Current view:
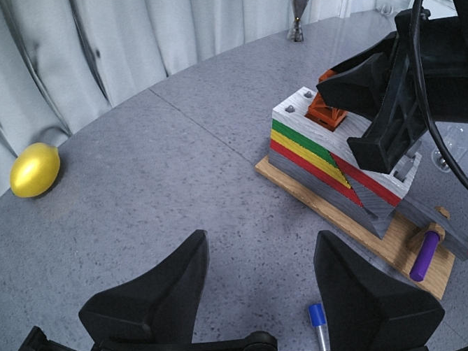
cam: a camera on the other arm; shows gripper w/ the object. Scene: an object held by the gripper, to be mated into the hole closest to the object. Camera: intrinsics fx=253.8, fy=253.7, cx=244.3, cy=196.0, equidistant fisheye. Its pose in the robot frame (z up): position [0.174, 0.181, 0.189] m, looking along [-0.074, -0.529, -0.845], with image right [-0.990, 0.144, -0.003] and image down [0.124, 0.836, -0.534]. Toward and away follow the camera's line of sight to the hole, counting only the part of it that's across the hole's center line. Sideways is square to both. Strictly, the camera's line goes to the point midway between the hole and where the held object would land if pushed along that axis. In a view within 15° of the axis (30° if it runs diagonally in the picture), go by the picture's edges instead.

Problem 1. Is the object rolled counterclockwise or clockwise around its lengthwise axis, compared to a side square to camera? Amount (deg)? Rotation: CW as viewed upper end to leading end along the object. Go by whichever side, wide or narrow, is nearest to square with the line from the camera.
Clockwise, 27.9 deg
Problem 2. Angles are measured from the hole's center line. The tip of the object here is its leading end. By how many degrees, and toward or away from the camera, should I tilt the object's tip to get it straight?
10.4 degrees, toward the camera.
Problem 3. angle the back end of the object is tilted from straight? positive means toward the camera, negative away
+10.4°
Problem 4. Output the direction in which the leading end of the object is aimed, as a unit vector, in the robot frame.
[-0.20, -0.09, -0.98]
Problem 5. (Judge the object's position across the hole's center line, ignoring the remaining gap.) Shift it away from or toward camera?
Toward
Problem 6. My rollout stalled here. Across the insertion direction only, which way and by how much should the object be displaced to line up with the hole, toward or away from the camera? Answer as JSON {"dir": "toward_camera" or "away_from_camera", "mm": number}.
{"dir": "toward_camera", "mm": 3.5}
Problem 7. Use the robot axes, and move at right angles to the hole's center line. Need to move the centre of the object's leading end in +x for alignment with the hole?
Yes
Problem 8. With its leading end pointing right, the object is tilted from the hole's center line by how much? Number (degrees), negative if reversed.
+7.2
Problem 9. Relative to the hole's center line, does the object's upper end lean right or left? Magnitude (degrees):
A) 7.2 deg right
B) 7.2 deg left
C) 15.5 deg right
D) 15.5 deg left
B
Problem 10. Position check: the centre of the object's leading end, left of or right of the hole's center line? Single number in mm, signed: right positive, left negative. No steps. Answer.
+2.3
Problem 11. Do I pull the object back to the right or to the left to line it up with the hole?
left
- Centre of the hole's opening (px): (325, 115)
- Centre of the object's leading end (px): (329, 111)
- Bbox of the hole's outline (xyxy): [302, 101, 347, 132]
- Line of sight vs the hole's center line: 53.3 deg
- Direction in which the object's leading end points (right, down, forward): [0.19, 0.42, 0.89]
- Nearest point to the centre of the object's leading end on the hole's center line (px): (326, 112)
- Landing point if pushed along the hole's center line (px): (328, 114)
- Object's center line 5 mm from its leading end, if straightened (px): (330, 107)
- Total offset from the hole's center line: 4.2 mm
